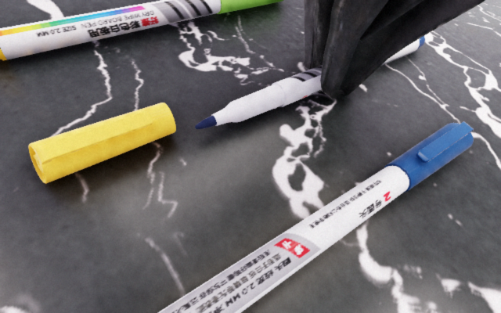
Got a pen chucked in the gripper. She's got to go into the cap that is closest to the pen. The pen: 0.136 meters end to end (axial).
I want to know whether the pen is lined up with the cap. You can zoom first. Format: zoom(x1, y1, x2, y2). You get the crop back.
zoom(140, 90, 270, 220)
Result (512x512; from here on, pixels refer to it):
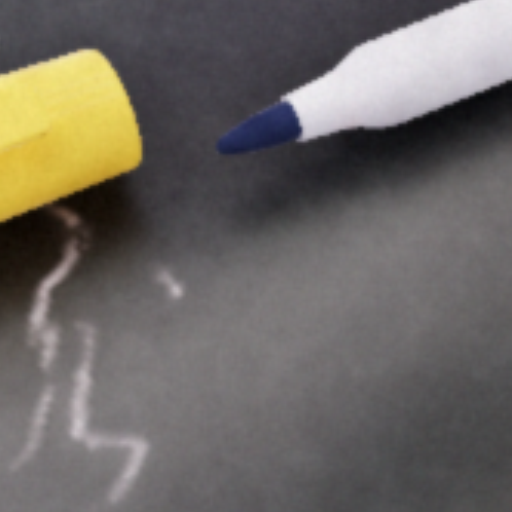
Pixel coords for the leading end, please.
(216, 149)
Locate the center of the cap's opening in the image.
(112, 108)
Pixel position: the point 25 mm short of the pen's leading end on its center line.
(446, 57)
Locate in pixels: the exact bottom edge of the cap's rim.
(133, 159)
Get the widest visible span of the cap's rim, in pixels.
110 px
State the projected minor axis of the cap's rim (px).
31 px
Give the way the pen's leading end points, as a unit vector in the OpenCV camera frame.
[-0.80, 0.39, -0.46]
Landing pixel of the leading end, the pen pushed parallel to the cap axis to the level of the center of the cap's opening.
(156, 172)
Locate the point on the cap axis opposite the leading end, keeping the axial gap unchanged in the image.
(172, 87)
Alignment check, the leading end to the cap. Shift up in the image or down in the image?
Up
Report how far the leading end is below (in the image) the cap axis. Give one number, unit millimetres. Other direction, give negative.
6.3
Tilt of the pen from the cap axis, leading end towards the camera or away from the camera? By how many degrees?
Towards, 1°
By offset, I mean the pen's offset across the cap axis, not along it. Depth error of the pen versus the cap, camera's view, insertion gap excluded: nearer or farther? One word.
nearer
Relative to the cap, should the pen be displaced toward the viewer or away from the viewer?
Away from the viewer
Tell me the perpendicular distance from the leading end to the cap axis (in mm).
7.9 mm
